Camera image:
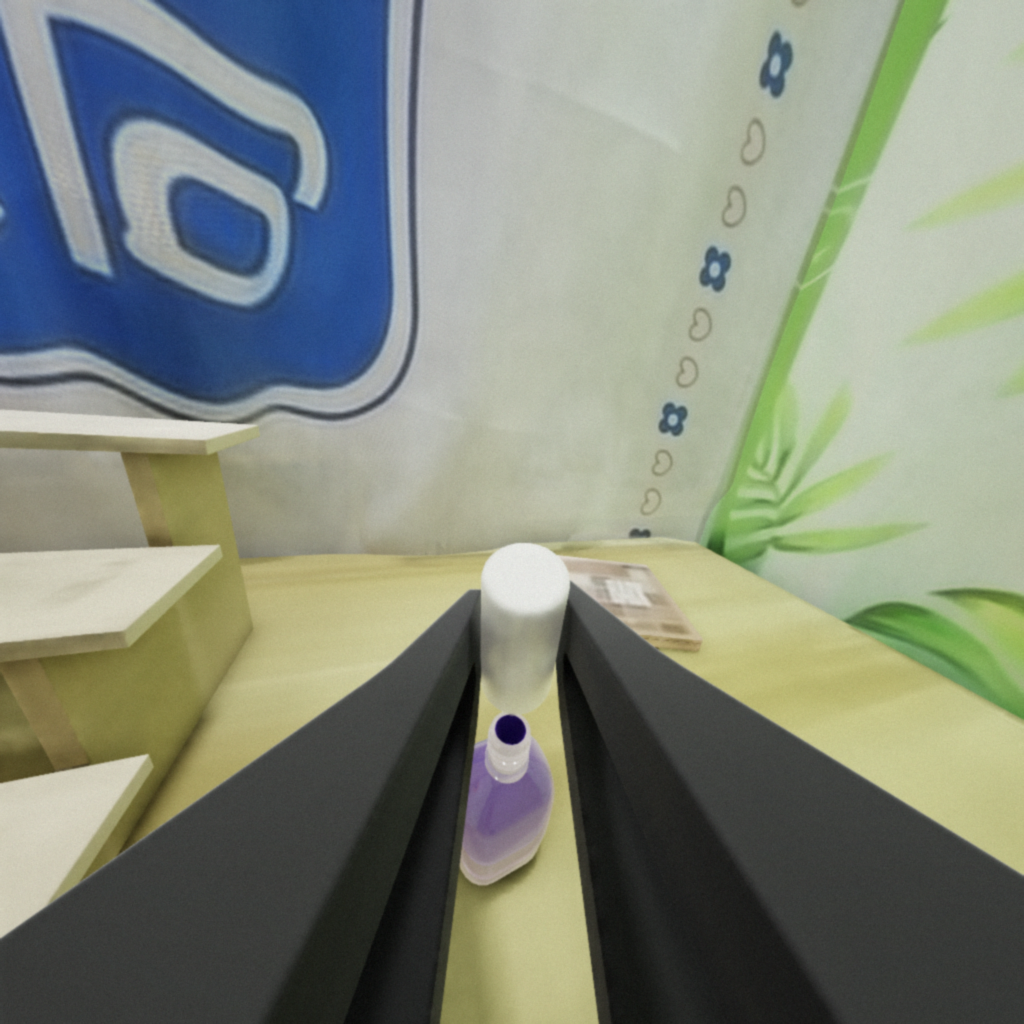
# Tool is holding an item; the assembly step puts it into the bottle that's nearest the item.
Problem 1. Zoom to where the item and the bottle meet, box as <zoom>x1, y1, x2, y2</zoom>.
<zoom>410, 610, 570, 770</zoom>
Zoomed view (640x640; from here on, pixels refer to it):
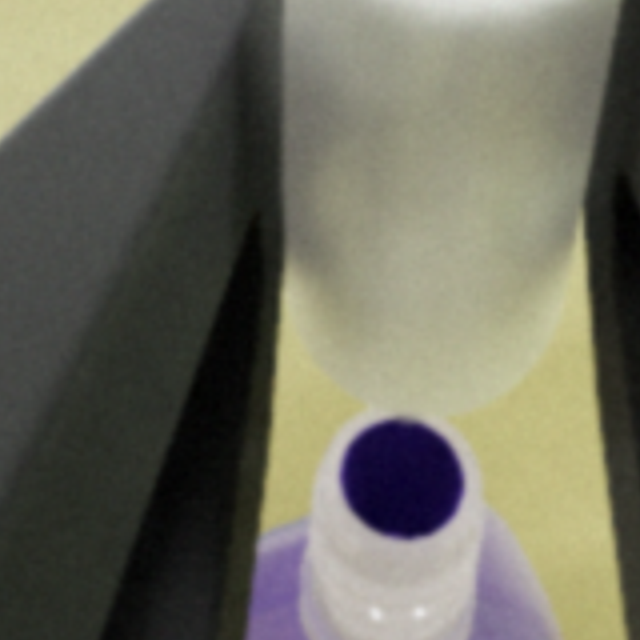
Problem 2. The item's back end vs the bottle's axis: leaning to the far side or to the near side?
near side
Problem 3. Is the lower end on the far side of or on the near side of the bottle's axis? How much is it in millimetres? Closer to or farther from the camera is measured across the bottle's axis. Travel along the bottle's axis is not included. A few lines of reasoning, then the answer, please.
Lower end at (410, 400), bottle at (402, 475)
Gap along the axis ≈ 3.6 mm
Pushed straight in, it lands at (405, 435)
Its miss has a component of 40.1 px to the far side
Scale that way ≈ 12.57 px/mm
Offset = 40.1 / 12.57 = 3.2 mm
Final answer: 3.2 mm to the far side
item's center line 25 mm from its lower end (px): (422, 275)
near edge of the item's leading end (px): (406, 430)
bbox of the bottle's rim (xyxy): [342, 418, 462, 537]
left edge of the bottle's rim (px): (342, 463)
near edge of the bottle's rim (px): (394, 536)
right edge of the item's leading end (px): (436, 405)
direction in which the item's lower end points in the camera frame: [-0.03, 0.73, 0.68]
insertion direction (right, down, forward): [-0.10, 0.94, 0.33]
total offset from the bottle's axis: 3.2 mm
